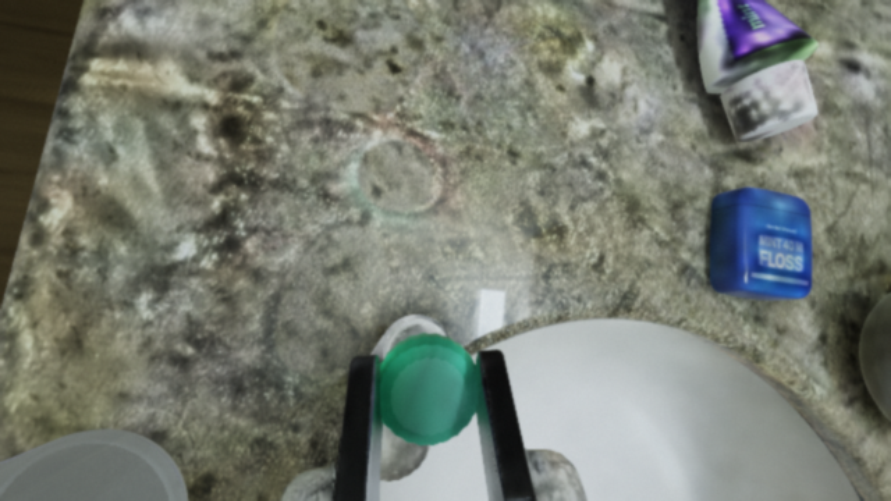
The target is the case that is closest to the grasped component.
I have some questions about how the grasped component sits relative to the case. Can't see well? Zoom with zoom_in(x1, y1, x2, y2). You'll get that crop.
zoom_in(330, 290, 540, 500)
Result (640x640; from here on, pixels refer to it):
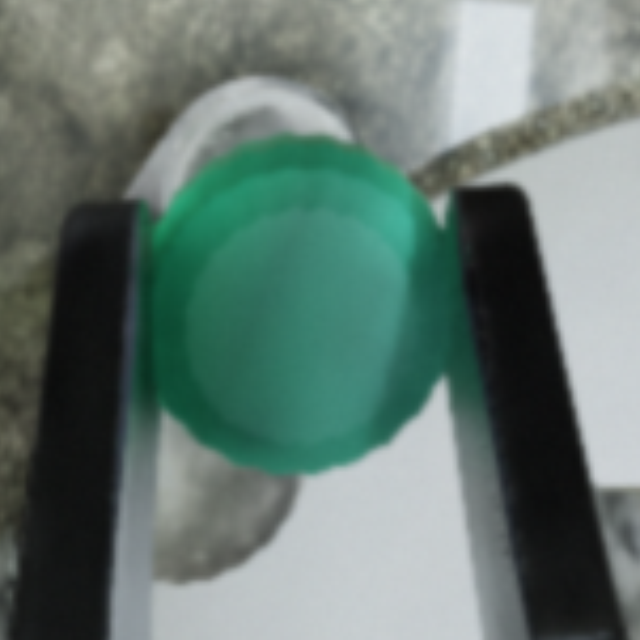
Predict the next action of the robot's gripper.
Tilt the grasped component's back end 7 degrees up in the image, pivoting on its leading end. Move the grasped component 2 mm left and 5 mm up in the image. Then guide it straight on.
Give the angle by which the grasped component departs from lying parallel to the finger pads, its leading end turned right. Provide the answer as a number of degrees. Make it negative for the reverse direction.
-1
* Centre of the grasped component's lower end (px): [296, 287]
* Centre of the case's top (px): [265, 195]
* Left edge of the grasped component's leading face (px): [138, 290]
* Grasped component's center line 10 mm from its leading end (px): [302, 325]
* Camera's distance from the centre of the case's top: 14.7 cm
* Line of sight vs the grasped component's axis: 20 degrees
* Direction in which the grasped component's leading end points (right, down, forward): [-0.10, 0.02, 0.99]
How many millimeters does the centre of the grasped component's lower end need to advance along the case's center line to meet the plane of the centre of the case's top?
Can't tell exactly from nearly end-on: roughly 20 to 35 mm. A look from the side would settle it.
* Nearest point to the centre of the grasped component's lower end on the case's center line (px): [279, 241]
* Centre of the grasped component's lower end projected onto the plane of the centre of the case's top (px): [279, 232]
